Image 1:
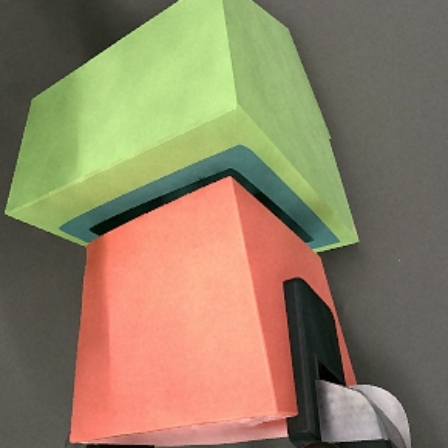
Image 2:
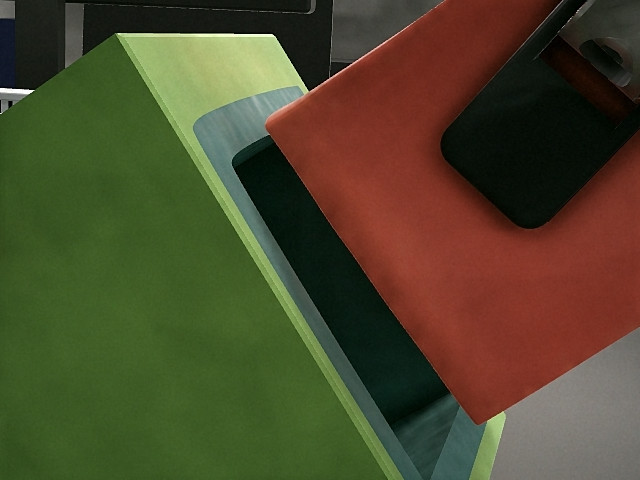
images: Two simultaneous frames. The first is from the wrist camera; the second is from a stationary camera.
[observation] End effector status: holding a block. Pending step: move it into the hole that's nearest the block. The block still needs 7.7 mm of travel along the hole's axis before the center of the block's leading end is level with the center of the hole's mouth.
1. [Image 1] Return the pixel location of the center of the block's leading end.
x=204, y=249
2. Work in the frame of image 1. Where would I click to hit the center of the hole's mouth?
x=203, y=234
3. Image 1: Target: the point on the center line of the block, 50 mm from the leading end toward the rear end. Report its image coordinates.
x=215, y=412
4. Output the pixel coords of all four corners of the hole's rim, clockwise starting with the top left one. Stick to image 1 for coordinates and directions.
x=78, y=227, x=233, y=166, x=316, y=240, x=184, y=274
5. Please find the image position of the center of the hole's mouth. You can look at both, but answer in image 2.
x=361, y=279
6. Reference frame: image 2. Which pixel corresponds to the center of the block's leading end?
x=387, y=242
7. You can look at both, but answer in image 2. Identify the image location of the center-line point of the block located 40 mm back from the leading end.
x=565, y=120
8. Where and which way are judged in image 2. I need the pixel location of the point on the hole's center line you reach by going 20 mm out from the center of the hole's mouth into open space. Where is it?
x=450, y=227
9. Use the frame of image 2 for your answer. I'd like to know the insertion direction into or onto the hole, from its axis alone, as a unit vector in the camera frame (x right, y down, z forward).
[-0.82, 0.49, 0.29]
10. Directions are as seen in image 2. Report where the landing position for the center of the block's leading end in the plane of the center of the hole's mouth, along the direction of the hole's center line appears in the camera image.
x=353, y=262
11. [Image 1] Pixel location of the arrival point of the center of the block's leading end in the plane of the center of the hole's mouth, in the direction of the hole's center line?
x=202, y=229
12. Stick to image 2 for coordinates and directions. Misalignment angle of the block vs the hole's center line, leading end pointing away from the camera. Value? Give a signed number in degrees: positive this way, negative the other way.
-2
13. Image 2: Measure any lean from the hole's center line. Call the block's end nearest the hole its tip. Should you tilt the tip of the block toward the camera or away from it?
away
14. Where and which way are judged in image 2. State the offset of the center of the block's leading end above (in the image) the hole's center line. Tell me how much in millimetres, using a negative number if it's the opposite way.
4
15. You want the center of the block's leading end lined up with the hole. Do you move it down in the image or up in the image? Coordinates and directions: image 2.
down
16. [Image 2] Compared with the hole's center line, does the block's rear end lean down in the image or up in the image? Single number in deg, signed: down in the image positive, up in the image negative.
-4
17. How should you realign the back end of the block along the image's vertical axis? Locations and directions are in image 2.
Tilt it down
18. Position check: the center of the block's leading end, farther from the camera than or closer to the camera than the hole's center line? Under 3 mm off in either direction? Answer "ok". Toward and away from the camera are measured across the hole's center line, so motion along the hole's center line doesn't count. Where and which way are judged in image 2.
ok
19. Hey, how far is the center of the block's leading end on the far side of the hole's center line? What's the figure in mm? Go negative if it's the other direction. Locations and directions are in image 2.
2
